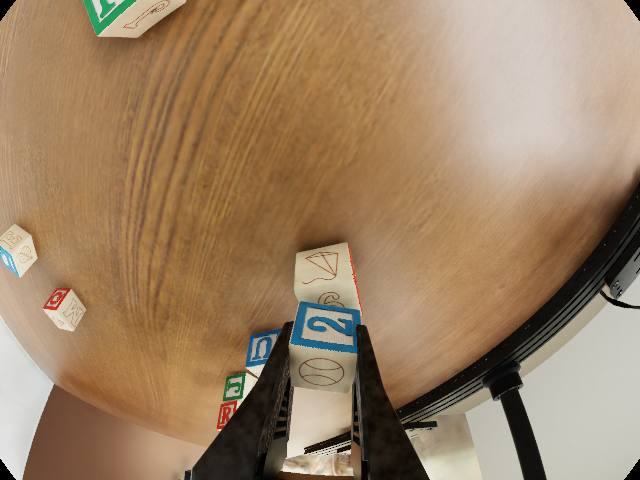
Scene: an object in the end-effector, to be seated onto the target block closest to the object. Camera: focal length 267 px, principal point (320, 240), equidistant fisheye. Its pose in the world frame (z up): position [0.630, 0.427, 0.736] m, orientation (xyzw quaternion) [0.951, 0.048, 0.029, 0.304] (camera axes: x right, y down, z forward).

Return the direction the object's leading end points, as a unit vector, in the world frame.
[0.12, -0.20, -0.97]
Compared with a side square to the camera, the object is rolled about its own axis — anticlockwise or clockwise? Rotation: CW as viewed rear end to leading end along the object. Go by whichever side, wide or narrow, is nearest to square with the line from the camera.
clockwise
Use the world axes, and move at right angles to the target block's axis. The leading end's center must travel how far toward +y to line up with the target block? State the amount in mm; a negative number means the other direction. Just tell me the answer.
9.4
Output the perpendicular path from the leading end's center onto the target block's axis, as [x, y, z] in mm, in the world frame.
[1.4, 9.4, 0.0]
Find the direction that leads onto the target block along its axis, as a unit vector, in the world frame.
[0.00, 0.00, -1.00]
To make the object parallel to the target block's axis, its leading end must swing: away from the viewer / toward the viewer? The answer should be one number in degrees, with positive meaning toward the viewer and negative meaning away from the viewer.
12.8
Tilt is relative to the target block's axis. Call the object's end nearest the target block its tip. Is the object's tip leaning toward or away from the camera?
It's leaning away from the camera.
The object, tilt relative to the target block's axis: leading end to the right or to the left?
right
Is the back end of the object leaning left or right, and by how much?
Left, 5.0°
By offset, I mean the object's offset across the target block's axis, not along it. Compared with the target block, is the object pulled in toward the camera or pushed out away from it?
Pushed out
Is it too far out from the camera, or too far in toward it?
Too far out from the camera, 9.0 mm.
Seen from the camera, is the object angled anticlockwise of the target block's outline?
No
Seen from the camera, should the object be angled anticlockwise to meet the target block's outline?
Yes
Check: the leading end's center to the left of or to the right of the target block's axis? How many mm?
left, 3.0 mm
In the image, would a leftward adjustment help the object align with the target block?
No
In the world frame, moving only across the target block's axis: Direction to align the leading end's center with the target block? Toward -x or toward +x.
+x
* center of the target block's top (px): (330, 305)
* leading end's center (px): (325, 327)
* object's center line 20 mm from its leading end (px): (322, 355)
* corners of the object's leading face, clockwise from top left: (299, 299), (361, 308), (348, 350), (293, 342)
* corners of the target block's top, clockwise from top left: (292, 291), (354, 279), (363, 317), (309, 326)
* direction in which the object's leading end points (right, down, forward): [0.07, -0.39, 0.92]
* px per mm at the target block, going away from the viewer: 1.3
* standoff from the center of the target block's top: 6.8 mm
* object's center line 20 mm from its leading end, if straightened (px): (327, 360)
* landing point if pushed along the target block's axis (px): (325, 316)
